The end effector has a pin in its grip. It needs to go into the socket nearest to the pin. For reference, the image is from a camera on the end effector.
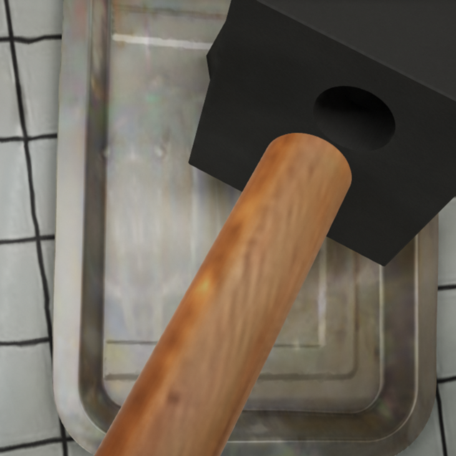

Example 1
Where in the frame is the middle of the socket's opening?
(353, 120)

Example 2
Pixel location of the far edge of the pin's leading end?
(295, 192)

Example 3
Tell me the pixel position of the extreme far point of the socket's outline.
(339, 145)

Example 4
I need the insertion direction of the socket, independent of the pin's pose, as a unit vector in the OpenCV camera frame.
[0.47, -0.81, 0.36]

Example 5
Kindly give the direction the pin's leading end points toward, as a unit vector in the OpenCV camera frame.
[0.45, -0.79, 0.42]

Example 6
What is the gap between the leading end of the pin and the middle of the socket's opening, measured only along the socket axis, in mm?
33.6 mm

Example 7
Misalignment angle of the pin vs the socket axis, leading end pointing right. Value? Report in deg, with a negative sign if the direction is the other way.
-1

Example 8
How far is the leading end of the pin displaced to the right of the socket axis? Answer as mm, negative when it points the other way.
-5.3

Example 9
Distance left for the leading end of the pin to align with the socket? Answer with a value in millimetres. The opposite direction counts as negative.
-5.3

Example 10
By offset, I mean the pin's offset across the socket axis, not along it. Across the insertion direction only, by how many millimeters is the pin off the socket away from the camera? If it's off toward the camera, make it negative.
-12.9 mm

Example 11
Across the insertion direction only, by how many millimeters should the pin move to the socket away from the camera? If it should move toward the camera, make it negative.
+12.9 mm

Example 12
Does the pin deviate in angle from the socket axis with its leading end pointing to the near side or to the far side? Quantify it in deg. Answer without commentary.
far side, 4°

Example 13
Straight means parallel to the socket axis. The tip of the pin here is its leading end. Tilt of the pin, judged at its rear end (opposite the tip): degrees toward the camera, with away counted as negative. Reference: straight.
4°
